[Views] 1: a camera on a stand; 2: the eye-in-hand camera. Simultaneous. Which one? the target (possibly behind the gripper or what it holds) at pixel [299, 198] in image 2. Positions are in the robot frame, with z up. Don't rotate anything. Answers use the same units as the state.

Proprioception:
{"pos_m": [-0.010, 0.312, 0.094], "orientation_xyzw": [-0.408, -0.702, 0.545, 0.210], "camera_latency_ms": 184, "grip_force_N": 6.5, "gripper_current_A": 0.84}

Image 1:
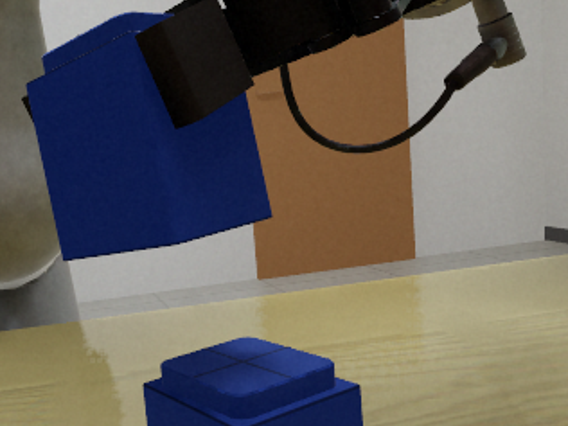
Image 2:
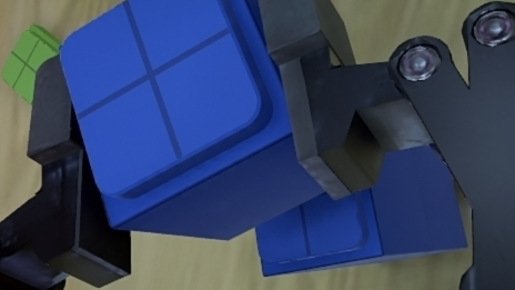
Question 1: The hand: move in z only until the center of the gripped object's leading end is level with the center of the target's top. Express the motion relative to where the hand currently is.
[0.000, 0.000, -0.027]
